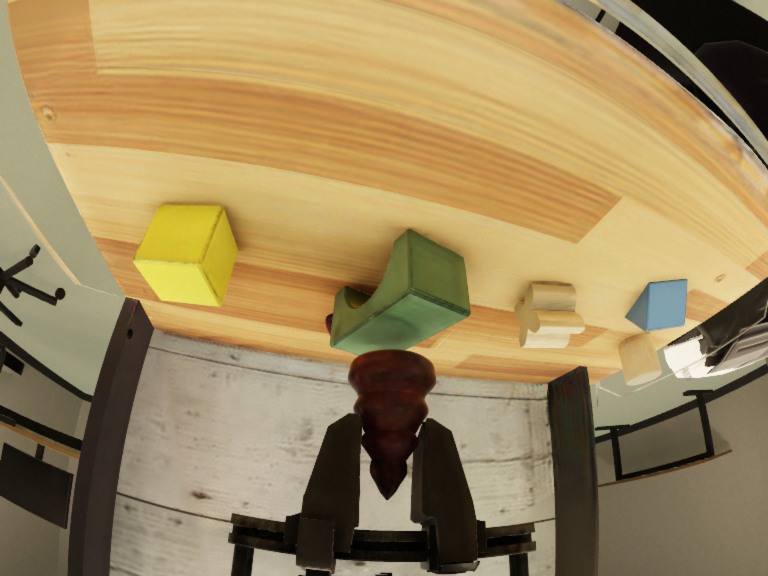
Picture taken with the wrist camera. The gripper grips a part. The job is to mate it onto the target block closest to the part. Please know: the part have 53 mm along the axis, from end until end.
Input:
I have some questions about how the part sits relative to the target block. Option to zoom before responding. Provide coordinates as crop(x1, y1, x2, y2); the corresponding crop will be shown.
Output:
crop(200, 210, 560, 570)
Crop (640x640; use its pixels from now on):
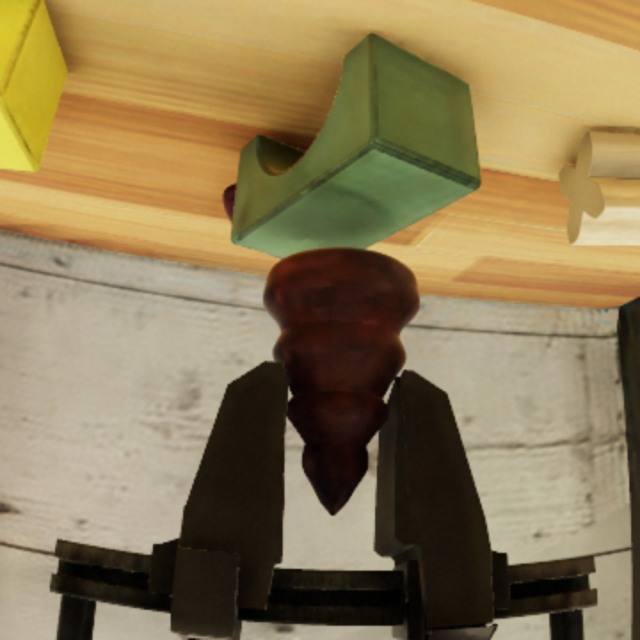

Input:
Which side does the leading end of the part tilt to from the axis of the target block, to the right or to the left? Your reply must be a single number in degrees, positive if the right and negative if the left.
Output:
+1

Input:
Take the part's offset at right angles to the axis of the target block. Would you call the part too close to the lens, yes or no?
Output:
Yes

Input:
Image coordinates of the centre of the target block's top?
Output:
(344, 220)

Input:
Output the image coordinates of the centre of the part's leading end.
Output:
(342, 269)

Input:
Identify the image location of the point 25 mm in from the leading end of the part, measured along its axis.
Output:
(338, 381)

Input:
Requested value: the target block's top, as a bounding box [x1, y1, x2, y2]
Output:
[227, 142, 485, 272]

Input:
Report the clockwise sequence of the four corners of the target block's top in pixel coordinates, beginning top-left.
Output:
(227, 244), (373, 142), (485, 188), (325, 272)

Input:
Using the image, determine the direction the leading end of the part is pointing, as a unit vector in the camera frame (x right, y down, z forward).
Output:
[0.04, -0.84, 0.53]

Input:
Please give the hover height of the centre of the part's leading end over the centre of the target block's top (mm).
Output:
13 mm

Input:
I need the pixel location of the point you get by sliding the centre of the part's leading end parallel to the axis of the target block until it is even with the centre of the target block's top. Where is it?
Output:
(343, 216)

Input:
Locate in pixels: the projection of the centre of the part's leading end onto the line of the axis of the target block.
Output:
(343, 272)
